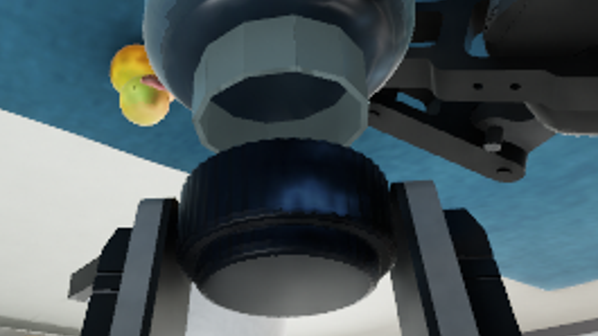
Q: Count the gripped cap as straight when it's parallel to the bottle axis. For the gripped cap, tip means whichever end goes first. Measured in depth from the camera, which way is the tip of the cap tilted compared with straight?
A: Away from the camera

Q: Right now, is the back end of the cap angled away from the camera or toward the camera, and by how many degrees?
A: Toward the camera, 4 degrees

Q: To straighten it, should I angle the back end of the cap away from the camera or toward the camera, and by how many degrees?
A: Away from the camera, 4 degrees

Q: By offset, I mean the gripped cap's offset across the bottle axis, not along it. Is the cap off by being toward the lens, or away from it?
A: Away from the lens, 6.4 mm.
